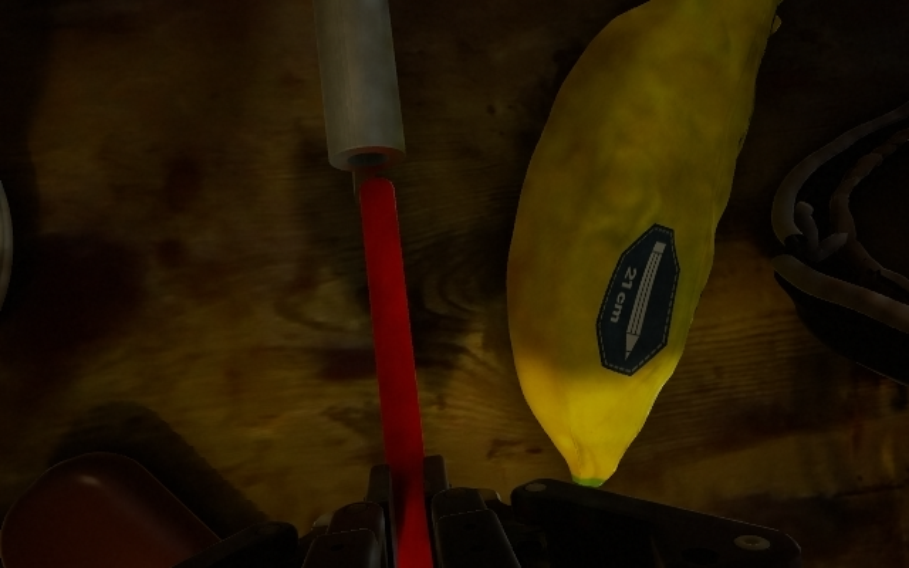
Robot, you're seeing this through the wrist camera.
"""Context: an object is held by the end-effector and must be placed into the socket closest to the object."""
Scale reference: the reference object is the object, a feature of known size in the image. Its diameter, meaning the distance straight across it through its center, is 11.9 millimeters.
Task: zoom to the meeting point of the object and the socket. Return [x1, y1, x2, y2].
[290, 110, 490, 310]
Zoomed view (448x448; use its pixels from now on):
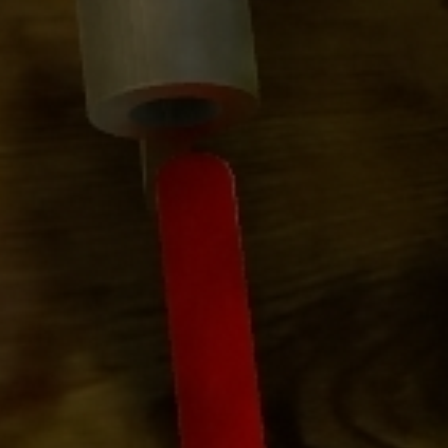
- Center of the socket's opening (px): [175, 112]
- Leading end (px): [192, 163]
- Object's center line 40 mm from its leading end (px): [219, 409]
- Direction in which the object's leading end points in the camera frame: [-0.13, -0.95, 0.27]
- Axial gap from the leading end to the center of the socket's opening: 4.0 mm
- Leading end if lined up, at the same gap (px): [178, 139]
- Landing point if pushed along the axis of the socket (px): [190, 139]
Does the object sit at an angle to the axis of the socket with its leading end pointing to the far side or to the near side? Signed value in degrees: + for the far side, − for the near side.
10
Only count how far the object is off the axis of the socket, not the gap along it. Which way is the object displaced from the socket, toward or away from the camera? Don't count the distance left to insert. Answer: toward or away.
away
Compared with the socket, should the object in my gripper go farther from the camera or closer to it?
It should go closer to the camera.
